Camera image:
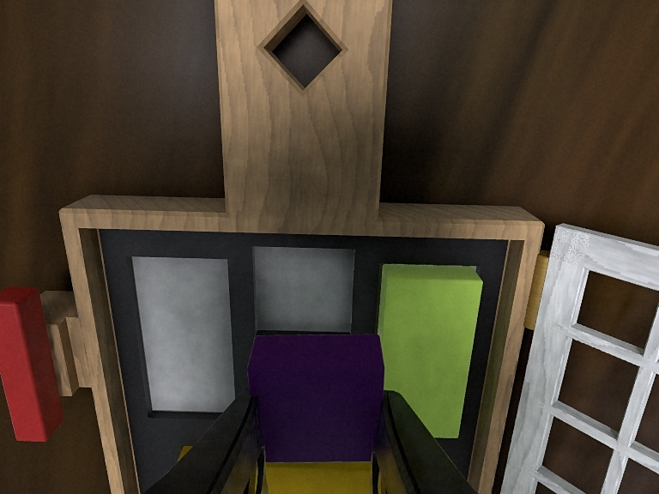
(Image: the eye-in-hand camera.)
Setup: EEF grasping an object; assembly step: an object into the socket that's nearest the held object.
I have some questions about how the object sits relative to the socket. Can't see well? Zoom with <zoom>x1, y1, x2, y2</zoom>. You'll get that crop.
<zoom>190, 200, 460, 470</zoom>
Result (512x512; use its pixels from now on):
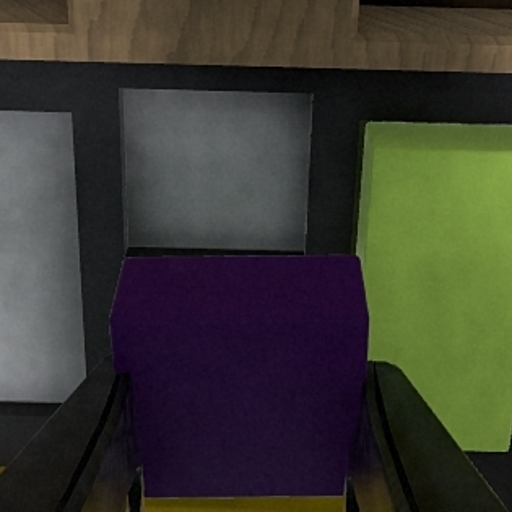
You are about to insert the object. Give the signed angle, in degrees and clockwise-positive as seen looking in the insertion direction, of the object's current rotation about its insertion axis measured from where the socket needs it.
-2°
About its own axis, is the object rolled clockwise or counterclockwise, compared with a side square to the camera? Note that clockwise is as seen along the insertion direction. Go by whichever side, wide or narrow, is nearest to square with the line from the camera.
Counterclockwise
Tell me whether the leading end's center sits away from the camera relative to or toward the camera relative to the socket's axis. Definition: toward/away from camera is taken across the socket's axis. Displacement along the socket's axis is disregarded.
Away
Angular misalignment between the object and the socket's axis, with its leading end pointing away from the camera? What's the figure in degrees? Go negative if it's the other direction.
-6
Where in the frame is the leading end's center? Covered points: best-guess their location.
(244, 343)
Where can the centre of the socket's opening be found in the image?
(215, 178)
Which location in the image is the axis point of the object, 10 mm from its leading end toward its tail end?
(242, 407)
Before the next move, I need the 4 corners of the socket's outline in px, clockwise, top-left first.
(117, 87), (313, 92), (305, 263), (123, 258)
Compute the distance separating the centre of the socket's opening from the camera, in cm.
13.6 cm
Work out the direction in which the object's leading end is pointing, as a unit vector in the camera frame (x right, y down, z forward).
[0.00, -0.44, 0.90]
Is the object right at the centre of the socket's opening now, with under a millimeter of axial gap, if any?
No
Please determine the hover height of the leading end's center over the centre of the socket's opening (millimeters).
35.2 mm
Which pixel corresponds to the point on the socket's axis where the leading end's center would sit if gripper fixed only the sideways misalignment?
(196, 308)
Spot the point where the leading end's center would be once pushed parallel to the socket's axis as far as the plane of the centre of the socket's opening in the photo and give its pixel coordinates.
(251, 206)
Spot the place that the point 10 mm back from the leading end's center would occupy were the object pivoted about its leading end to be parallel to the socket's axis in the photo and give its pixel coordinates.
(241, 400)
